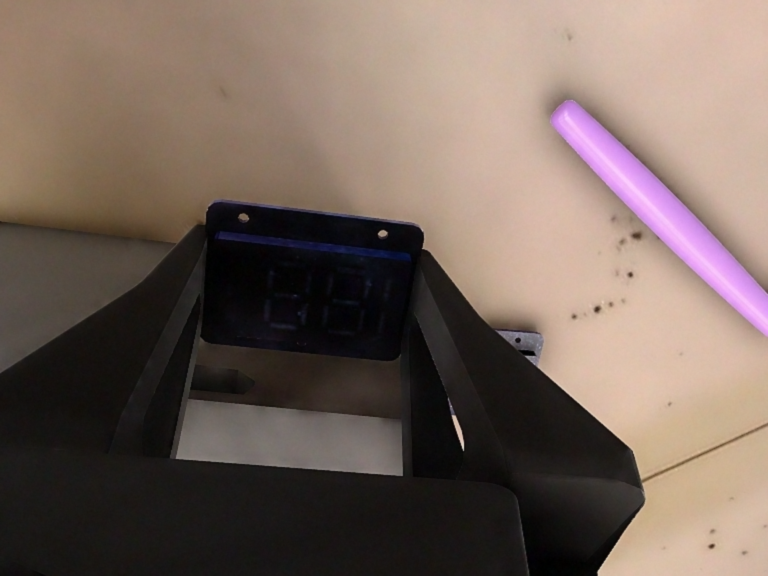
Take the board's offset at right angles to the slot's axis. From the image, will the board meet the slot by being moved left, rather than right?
Yes

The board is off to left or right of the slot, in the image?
Right

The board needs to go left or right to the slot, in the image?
Left

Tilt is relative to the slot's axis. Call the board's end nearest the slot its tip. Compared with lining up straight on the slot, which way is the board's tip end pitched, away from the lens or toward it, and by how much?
Away from the lens, 2.9°

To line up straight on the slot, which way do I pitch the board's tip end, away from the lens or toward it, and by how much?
Toward the lens, 2.9°

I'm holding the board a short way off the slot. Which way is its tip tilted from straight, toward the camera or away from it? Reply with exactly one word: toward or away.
away
